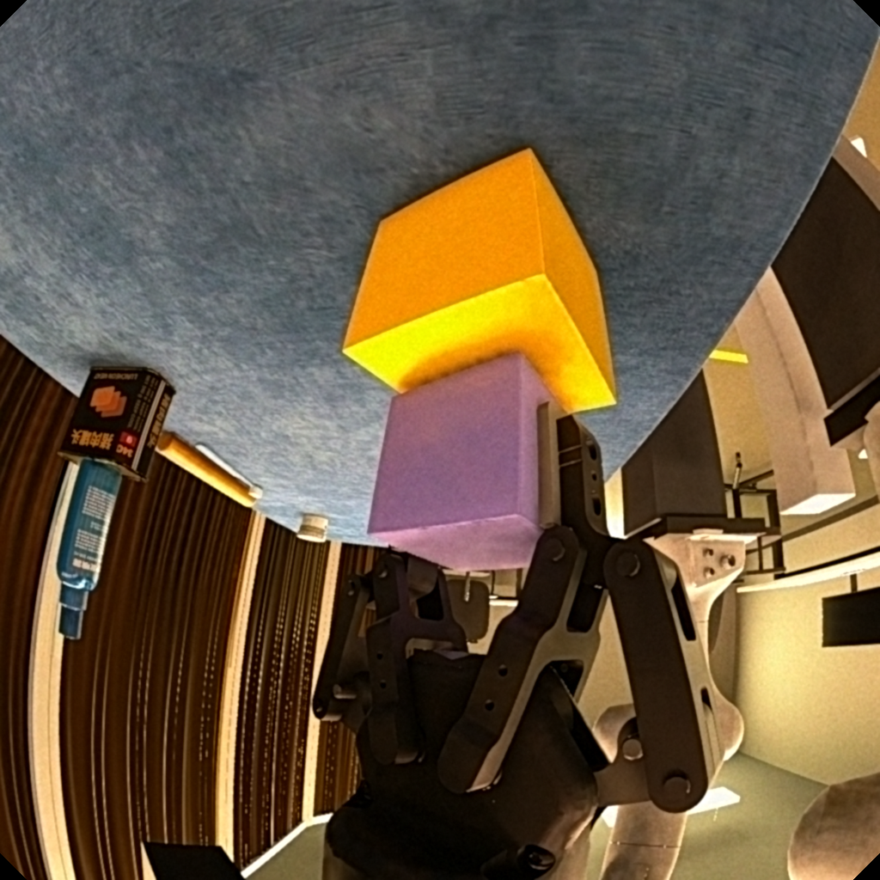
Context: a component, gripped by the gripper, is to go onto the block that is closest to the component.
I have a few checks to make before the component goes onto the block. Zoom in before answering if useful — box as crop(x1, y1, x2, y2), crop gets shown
crop(270, 180, 730, 640)
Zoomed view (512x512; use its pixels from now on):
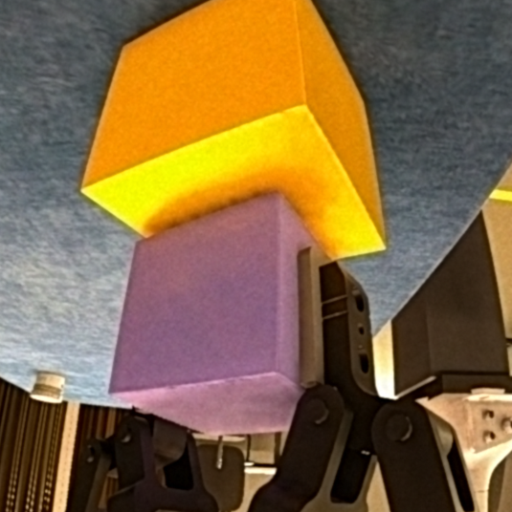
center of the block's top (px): [244, 219]
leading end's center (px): [244, 259]
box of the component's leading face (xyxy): [134, 188, 345, 307]
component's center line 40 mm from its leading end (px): [238, 379]
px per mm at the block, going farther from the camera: 1.8
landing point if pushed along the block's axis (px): [245, 243]
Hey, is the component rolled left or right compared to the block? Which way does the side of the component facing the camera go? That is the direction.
left
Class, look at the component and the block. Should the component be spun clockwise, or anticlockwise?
clockwise
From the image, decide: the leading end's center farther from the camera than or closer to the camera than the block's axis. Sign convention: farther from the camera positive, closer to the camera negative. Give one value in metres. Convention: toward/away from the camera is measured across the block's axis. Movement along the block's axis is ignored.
0.0147
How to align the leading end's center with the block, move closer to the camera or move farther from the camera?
closer
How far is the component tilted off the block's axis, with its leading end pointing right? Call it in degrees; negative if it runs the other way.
0
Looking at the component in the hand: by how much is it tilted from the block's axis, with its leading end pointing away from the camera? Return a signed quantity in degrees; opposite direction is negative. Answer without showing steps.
6
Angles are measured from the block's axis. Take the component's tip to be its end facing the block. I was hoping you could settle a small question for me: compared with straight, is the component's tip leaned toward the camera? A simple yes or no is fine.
No
